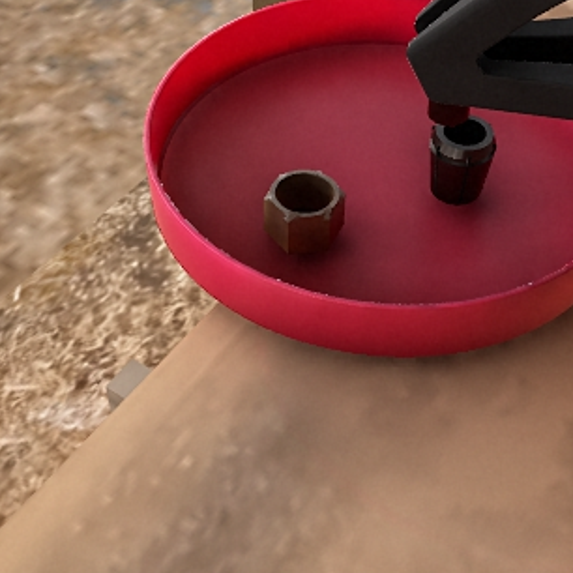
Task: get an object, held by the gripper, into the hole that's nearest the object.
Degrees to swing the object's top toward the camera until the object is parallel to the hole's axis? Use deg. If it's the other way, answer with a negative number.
0
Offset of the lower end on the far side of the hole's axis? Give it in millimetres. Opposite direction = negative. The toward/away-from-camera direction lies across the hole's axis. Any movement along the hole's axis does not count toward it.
-2.5
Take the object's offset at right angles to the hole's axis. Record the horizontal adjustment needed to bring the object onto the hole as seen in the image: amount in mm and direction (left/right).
4.4 mm right
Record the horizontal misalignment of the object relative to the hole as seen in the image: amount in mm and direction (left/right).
4.4 mm left
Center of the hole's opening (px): (464, 131)
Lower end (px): (448, 114)
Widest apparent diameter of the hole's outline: 43 px
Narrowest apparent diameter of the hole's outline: 27 px
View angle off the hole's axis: 52 deg
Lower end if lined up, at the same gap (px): (468, 110)
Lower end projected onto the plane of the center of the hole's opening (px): (445, 135)
